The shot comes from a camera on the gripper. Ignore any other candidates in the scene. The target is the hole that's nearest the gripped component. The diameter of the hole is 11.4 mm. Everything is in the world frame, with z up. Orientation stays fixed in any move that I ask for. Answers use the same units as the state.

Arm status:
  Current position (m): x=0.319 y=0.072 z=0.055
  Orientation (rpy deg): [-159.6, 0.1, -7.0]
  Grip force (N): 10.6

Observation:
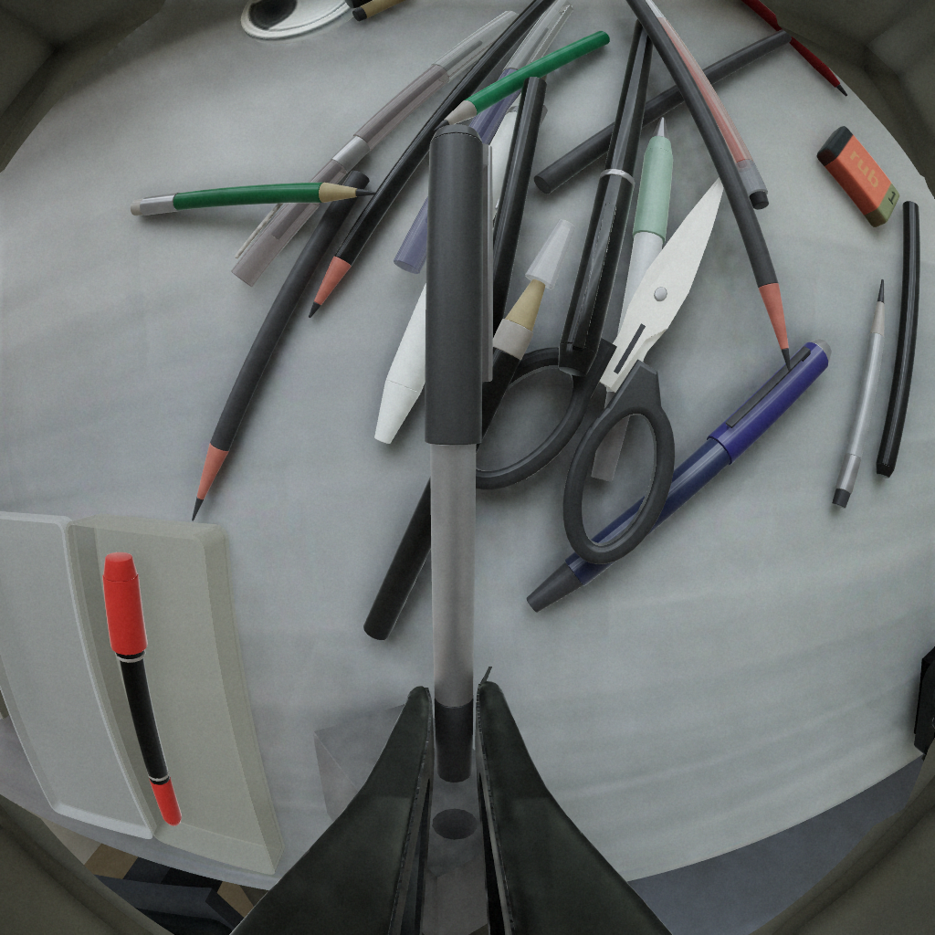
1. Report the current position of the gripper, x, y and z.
x=0.319 y=0.072 z=0.055

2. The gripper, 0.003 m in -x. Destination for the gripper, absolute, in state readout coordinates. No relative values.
x=0.316 y=0.072 z=0.055
